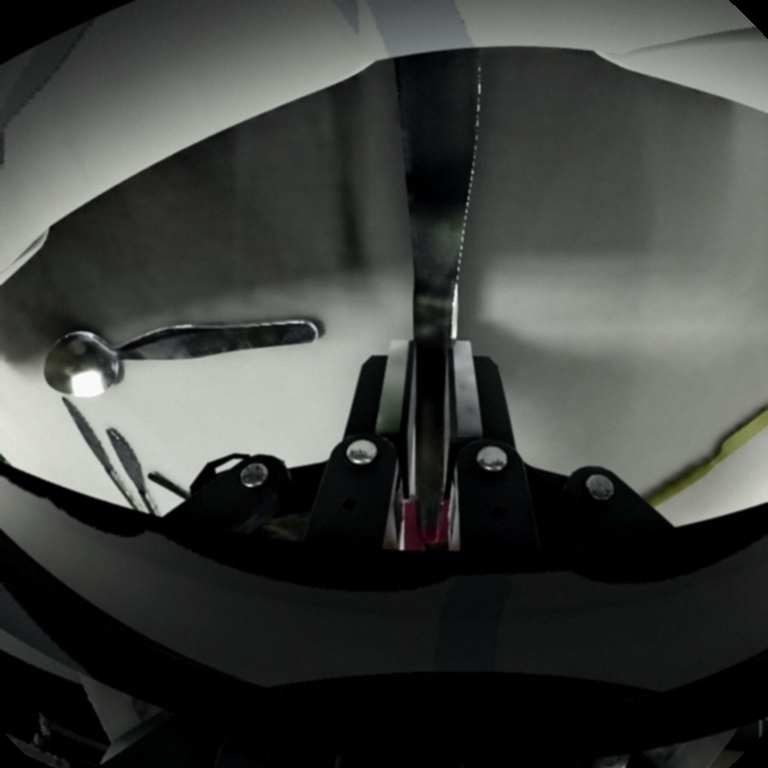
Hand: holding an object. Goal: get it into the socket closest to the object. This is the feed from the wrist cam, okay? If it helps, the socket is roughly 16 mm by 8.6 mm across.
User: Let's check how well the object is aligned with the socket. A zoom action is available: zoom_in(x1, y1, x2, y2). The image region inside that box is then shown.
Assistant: zoom_in(380, 470, 480, 570)
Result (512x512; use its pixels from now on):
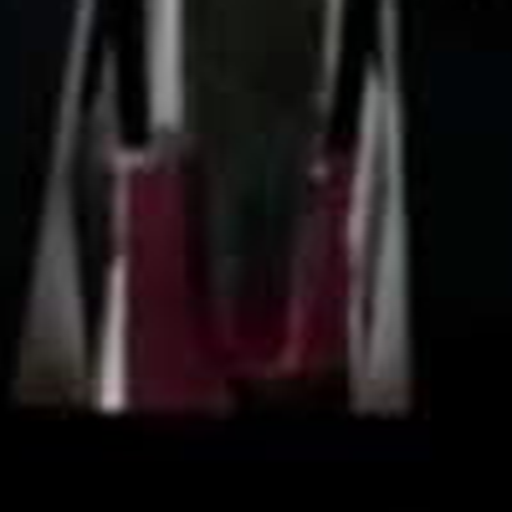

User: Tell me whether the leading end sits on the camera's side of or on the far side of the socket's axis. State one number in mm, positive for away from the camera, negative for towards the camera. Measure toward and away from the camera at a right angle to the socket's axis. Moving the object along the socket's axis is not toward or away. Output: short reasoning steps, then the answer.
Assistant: Leading end at x=248, y=349, socket at x=301, y=409
Gap along the axis ≈ 9.6 mm
Pushed straight in, it lands at x=259, y=387
Its miss has a component of 31.7 px away from the camera
Scale that way ≈ 9.26 px/mm
Offset = 31.7 / 9.26 = 3.4 mm
Answer: 3.4

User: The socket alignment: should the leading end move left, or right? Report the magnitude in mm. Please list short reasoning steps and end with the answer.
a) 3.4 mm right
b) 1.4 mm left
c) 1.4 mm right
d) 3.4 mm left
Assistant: Leading end at x=248, y=349, socket at x=301, y=409
Gap along the axis ≈ 9.6 mm
Pushed straight in, it lands at x=259, y=387
Its miss has a component of 35.8 px left
Scale that way ≈ 10.42 px/mm
Offset = 35.8 / 10.42 = 3.4 mm
Answer: a

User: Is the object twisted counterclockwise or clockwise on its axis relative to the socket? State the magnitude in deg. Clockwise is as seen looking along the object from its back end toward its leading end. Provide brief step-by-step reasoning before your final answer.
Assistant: Across its leading end, its midline runs from x=203, y=333 to x=294, y=364
Matched to the socket, that would run from x=199, y=350 to x=298, y=348
So it's rolled about 23° clockwise
Answer: 23 deg clockwise

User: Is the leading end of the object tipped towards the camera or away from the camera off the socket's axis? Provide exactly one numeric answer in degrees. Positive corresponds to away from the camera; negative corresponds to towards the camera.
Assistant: -3

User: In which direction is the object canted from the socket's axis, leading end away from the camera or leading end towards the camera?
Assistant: Towards

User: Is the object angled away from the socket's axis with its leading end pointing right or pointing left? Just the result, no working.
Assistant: Left

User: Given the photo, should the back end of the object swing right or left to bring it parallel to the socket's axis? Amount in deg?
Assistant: 9 deg left

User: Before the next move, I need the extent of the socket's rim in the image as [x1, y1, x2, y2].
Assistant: [218, 362, 387, 457]

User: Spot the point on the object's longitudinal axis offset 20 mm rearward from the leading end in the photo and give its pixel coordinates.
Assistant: x=256, y=239

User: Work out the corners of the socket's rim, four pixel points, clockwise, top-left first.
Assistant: x=218, y=377, x=382, y=362, x=387, y=442, x=219, y=457

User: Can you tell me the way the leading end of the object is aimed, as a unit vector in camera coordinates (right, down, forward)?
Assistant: [0.07, 0.80, 0.60]

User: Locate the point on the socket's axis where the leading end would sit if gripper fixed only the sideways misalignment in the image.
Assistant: x=293, y=372

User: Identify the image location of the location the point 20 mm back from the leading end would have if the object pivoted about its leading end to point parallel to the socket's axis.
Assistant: x=223, y=256

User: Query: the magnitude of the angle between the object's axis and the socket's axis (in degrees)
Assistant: 9
